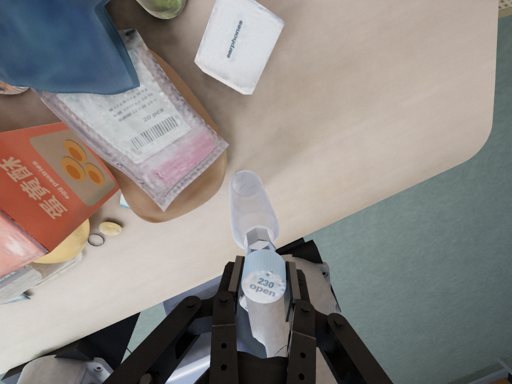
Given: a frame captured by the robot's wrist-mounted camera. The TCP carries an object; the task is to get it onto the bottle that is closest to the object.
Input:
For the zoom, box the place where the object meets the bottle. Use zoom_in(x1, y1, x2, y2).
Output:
zoom_in(200, 210, 300, 310)
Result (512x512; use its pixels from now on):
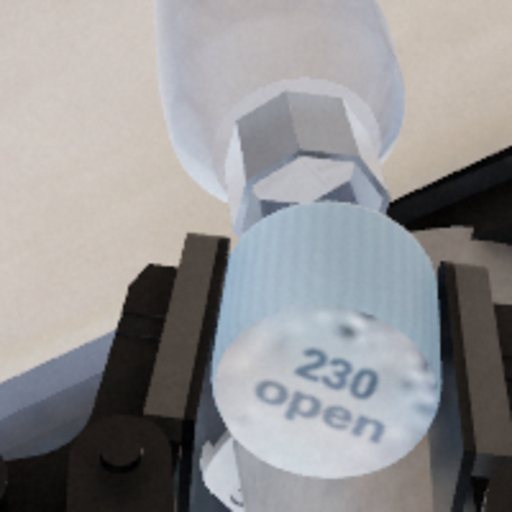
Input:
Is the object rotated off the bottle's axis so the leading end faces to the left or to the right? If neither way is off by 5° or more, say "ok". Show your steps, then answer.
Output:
Leading end at (329, 287)
20 mm back along its center line: (325, 382)
If it were straight, that would be at (353, 387)
The difference has a component of 26.0 px to the left
At about 7.04 px/mm, that's 26.0 / 7.04 = 3.7 mm
Its rear end leans asin(3.7 / 20) = 11° that way, so its leading end points to the right
=> Right
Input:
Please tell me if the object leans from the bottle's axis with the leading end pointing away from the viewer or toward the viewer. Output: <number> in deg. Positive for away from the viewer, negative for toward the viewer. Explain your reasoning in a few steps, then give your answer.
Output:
If it were straight, the object would be seen about 44° from end-on
It's seen about 40° from end-on
Its rear end leans 44 - 40 = 4° toward the viewer, so its leading end points away from the viewer
=> 4
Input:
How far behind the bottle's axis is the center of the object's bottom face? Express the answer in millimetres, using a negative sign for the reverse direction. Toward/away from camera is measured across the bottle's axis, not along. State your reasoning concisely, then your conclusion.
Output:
Leading end at (329, 287), bottle at (312, 214)
Gap along the axis ≈ 21.9 mm
Pushed straight on, it lands at (309, 199)
Its miss has a component of 15.3 px toward the viewer
Scale that way ≈ 4.5 px/mm
Offset = 15.3 / 4.5 = 3.4 mm
=> -3.4
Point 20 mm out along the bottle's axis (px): (331, 295)
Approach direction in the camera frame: [-0.13, -0.40, 0.91]
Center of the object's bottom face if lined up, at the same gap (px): (333, 303)
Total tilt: 12°
